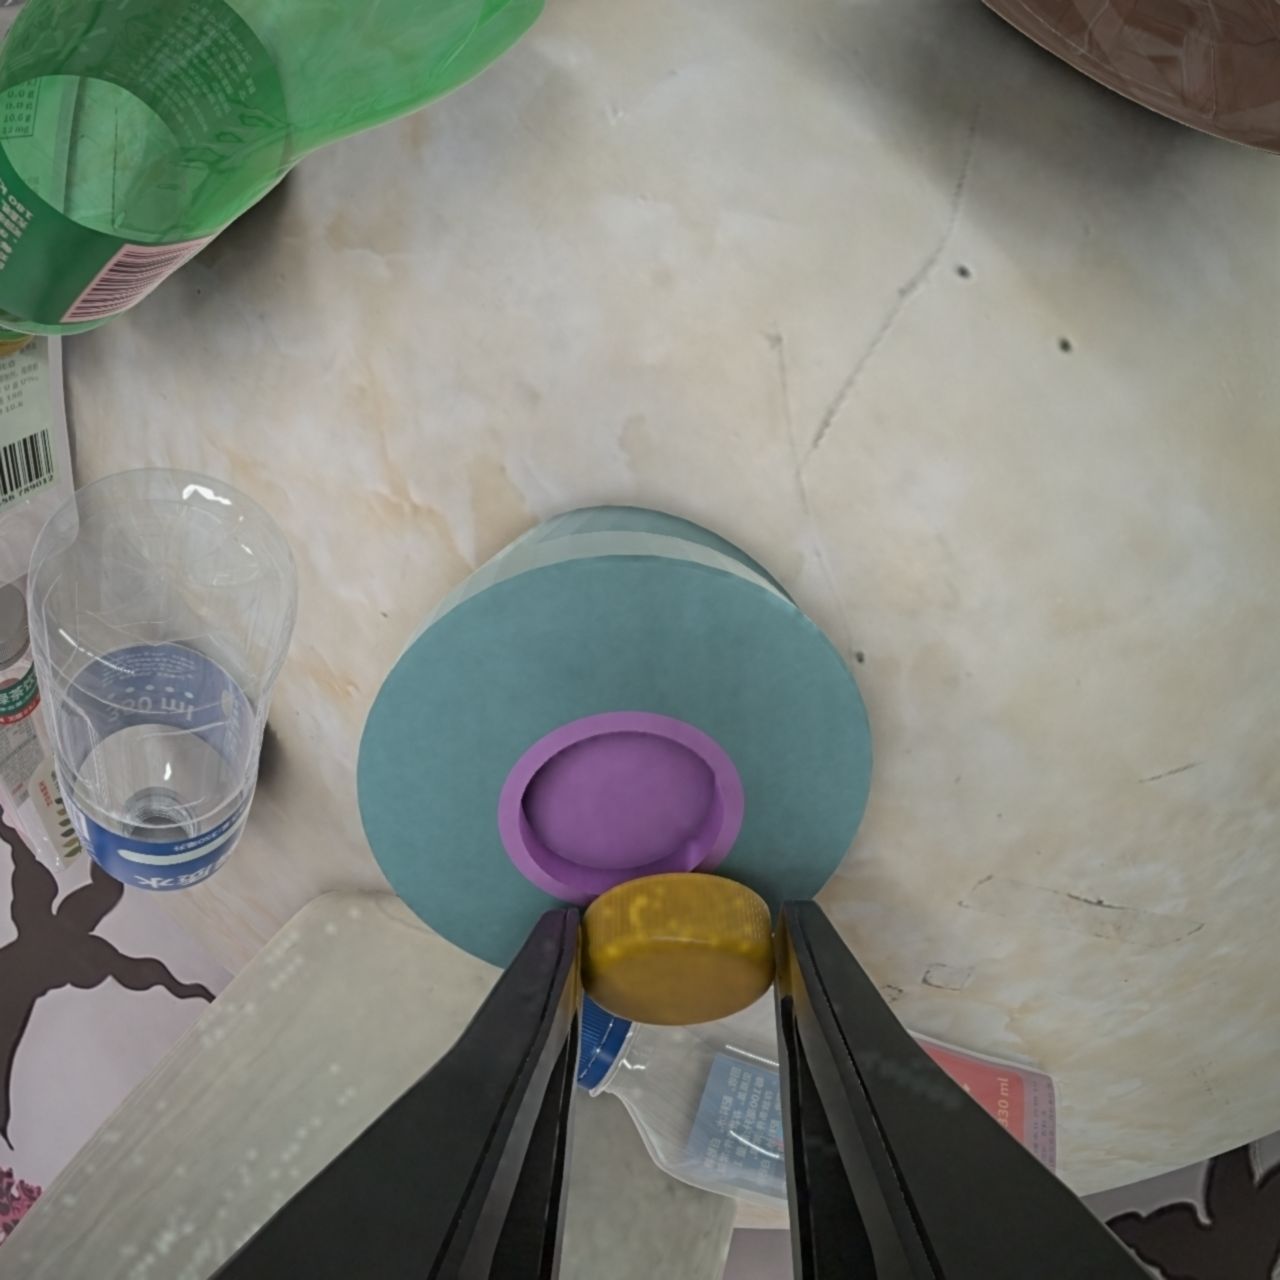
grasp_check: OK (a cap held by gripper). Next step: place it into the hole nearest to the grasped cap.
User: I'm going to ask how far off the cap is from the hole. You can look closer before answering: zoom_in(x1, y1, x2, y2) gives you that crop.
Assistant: zoom_in(360, 570, 910, 1120)
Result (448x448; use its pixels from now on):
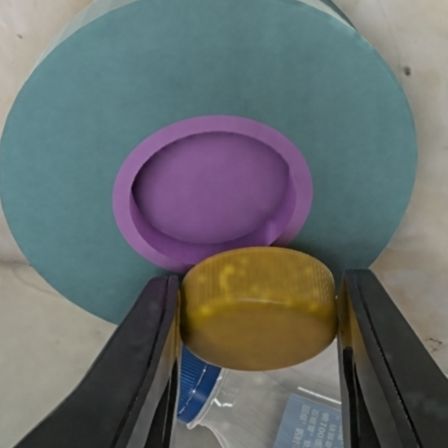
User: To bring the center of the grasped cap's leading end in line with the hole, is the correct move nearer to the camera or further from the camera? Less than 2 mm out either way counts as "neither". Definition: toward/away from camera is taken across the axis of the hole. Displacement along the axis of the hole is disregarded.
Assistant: nearer
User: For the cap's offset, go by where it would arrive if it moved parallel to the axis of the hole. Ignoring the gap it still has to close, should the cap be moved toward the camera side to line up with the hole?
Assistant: Yes
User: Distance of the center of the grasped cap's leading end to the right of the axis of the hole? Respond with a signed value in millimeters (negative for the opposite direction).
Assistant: 4.9
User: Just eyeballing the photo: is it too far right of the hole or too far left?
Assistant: It's too far right.
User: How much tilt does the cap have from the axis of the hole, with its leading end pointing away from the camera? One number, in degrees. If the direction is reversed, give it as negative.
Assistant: -9
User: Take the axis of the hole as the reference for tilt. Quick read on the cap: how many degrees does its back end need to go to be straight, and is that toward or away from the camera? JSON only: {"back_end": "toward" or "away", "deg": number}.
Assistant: {"back_end": "toward", "deg": 9}
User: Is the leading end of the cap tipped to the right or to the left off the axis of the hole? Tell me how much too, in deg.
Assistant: right, 8°
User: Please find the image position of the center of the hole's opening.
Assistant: [214, 204]
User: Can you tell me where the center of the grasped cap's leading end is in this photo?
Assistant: [257, 292]
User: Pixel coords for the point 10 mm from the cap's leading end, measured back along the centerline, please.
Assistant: [259, 336]
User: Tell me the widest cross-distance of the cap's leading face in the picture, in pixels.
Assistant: 153 px
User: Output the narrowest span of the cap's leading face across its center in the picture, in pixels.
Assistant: 83 px
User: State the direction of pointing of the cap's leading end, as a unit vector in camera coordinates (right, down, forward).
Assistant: [0.00, -0.51, 0.86]
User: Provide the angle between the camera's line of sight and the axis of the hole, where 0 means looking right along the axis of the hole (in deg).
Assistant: 37°
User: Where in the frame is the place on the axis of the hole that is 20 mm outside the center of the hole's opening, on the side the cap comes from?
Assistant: [226, 281]
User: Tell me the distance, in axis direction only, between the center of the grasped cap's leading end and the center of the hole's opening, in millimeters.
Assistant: 6.3 mm
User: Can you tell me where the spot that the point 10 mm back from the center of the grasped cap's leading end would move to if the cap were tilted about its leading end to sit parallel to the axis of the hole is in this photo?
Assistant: [266, 330]
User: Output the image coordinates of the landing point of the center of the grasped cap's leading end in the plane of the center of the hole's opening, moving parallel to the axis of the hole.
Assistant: [252, 271]
